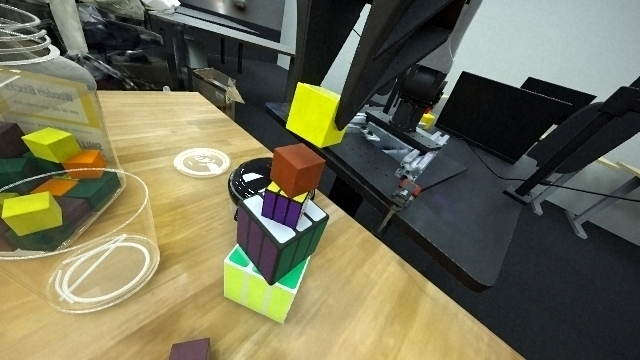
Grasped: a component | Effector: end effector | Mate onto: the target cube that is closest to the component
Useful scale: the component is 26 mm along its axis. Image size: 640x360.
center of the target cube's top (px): [300, 154]
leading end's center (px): [314, 135]
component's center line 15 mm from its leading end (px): [322, 111]
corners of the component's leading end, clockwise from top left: [284, 128], [309, 125], [340, 143], [320, 148]
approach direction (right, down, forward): [-0.27, 0.78, 0.57]
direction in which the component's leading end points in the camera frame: [-0.34, 0.81, 0.47]
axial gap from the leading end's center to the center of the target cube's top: 17.9 mm
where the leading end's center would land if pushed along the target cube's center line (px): [307, 160]

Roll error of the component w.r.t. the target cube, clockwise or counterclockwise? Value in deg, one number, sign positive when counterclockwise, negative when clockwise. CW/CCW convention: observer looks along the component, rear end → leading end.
11

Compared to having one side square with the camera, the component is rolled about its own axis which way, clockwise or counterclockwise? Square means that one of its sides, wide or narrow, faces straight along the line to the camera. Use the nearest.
clockwise

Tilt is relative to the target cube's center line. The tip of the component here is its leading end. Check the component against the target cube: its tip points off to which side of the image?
Left

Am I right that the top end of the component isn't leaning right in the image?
No

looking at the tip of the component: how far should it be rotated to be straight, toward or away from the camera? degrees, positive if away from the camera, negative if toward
+6°

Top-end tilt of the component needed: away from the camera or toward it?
The top end needs tilting 6° toward the camera.

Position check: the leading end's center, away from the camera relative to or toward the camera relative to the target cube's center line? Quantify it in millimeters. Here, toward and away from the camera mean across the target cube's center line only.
toward, 5.4 mm

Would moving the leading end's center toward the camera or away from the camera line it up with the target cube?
away
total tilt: 7 degrees
